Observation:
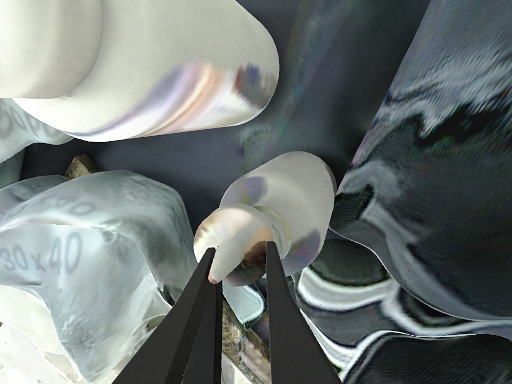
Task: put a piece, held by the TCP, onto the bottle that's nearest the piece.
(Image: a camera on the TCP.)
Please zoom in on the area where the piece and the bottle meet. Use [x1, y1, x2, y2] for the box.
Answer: [140, 140, 310, 310]
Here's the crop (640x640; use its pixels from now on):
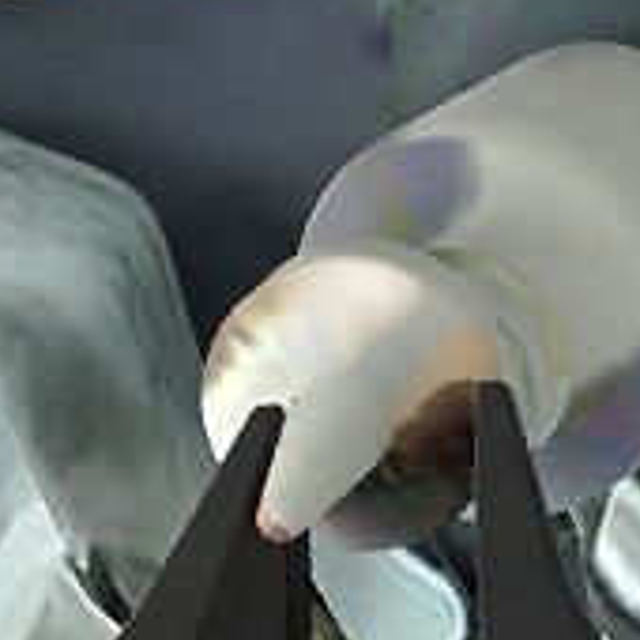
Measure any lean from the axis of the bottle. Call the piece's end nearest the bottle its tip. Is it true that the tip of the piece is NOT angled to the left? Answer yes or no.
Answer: no
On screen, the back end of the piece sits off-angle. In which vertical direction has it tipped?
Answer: Up
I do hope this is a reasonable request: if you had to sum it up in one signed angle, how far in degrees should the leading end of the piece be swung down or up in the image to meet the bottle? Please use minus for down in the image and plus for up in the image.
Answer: +2°
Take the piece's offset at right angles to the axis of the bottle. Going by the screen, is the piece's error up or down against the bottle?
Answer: The error is up on the screen.
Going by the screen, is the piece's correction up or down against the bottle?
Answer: The correction is down on the screen.
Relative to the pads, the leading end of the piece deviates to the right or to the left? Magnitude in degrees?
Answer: 5 deg right
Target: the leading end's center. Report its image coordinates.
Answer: (371, 374)
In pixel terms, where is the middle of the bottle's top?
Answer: (429, 393)
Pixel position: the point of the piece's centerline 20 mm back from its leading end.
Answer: (333, 435)
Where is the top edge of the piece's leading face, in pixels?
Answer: (370, 237)
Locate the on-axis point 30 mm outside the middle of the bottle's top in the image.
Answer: (350, 497)
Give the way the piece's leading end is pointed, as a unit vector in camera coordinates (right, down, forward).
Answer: [0.17, -0.21, 0.96]
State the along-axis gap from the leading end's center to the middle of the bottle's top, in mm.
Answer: 6
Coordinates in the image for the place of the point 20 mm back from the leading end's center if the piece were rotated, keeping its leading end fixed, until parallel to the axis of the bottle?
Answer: (312, 438)
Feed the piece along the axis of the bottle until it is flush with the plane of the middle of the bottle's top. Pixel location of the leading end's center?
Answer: (386, 358)
